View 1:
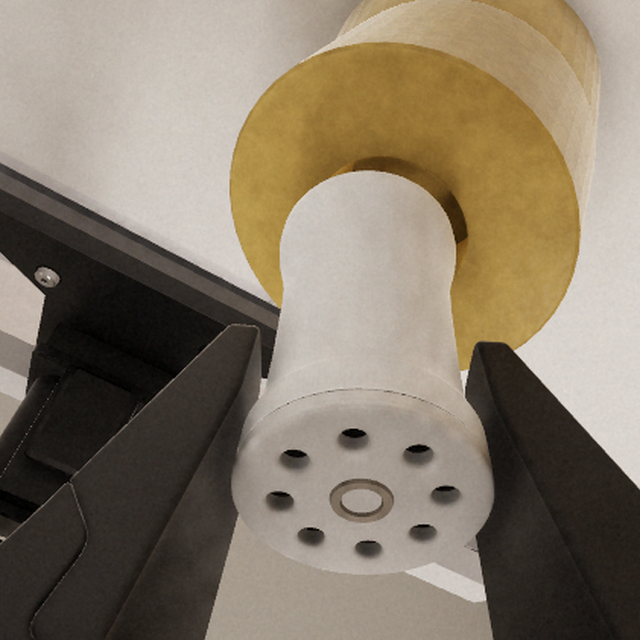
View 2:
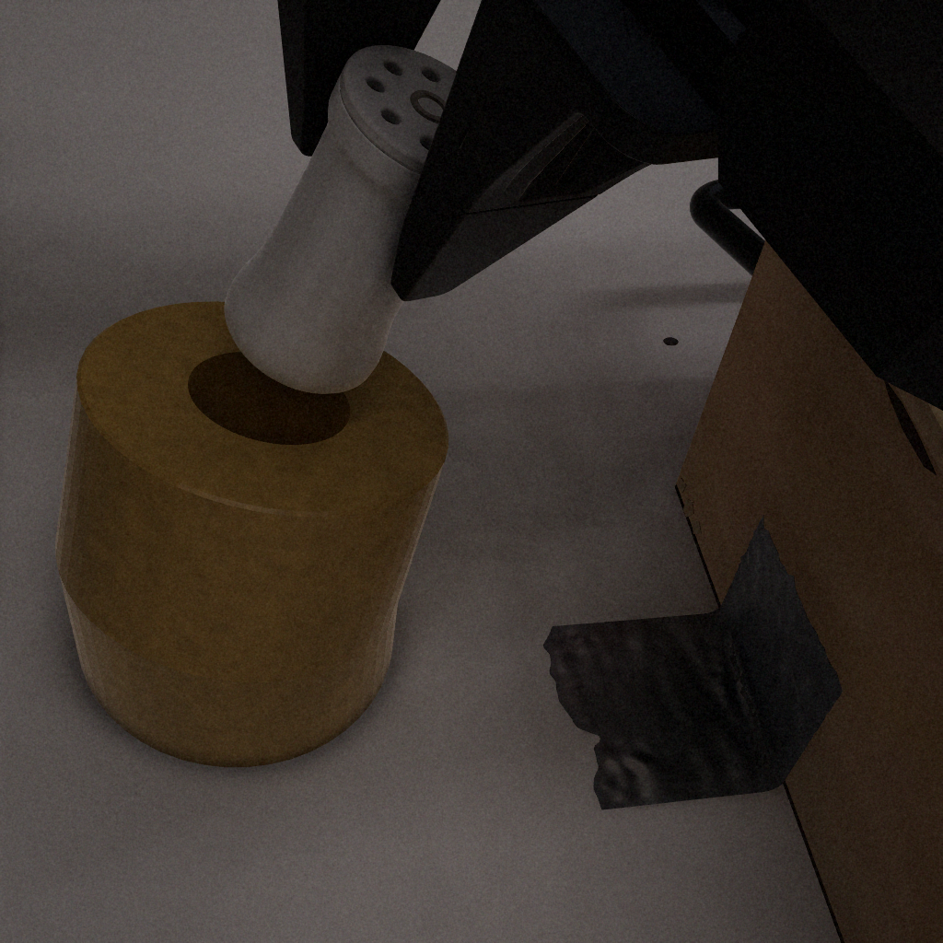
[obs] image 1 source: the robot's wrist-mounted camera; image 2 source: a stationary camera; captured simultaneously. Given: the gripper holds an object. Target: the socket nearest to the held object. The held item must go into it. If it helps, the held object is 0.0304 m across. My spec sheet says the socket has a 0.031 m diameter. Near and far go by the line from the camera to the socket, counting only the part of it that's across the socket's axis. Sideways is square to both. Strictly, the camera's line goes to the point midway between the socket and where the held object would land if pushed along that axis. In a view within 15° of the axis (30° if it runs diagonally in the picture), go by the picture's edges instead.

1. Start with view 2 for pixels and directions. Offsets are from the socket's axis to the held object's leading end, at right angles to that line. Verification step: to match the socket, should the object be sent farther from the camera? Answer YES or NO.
NO
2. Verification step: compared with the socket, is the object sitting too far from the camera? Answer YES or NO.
YES
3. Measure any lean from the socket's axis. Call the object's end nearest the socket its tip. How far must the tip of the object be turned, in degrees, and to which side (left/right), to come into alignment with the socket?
12 degrees, right
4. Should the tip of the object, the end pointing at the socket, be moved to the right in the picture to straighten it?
Yes
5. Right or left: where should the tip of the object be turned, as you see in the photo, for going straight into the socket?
right
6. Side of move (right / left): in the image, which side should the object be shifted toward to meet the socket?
Left
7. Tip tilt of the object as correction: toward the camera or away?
As correction, the tip should be tilted 14° toward the camera.
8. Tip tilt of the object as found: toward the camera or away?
As found, the tip is tilted 14° away from the camera.
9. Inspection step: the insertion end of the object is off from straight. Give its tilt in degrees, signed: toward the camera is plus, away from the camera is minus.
-14°
